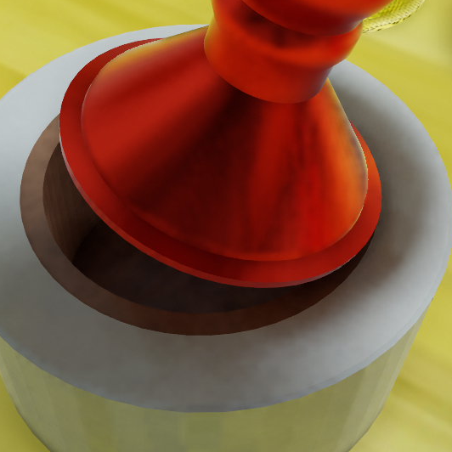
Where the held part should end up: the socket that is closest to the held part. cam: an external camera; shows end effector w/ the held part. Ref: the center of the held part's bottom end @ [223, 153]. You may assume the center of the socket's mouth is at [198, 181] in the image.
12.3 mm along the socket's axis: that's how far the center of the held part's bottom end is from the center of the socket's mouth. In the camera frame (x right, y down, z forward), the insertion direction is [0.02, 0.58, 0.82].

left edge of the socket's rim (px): [44, 177]
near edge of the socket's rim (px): [193, 313]
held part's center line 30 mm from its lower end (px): [279, 25]
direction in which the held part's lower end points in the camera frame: [-0.26, 0.59, 0.76]
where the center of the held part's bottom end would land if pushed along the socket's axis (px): [221, 194]
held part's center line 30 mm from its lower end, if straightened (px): [229, 25]
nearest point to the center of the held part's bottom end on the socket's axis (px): [199, 139]
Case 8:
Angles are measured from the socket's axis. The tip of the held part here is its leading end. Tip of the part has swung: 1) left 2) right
1
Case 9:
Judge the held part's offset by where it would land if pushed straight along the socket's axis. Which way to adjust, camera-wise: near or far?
Far.
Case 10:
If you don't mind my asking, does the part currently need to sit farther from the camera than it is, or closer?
farther
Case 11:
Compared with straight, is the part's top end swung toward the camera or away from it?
The top end is swung away from the camera.
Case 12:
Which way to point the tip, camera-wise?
Away from the camera.
